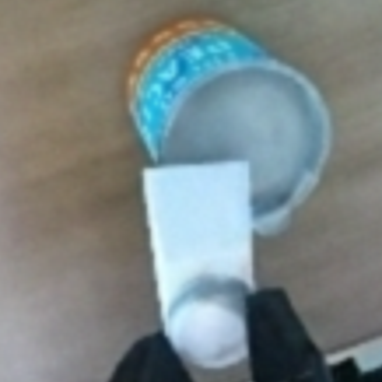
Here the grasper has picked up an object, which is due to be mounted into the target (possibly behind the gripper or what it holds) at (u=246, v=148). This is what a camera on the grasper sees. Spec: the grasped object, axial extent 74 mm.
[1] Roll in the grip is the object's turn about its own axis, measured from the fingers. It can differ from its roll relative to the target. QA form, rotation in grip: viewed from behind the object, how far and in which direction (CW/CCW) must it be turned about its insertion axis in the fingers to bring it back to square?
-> 25° CCW
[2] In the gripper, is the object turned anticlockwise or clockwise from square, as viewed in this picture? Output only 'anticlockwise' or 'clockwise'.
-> clockwise
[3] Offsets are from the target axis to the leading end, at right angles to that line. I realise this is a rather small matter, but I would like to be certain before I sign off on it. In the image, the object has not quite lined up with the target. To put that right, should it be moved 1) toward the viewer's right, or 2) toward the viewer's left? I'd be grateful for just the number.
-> 1
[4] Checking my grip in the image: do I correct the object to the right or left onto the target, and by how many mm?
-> Right, 20 mm
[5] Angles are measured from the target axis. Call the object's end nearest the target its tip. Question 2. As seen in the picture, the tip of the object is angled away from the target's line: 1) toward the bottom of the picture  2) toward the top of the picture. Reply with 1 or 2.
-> 2
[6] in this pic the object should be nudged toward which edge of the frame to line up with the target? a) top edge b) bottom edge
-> a
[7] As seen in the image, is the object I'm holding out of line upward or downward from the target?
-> downward
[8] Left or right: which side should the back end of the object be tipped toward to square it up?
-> Right
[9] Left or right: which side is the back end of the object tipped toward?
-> Left
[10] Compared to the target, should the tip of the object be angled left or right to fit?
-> Left.
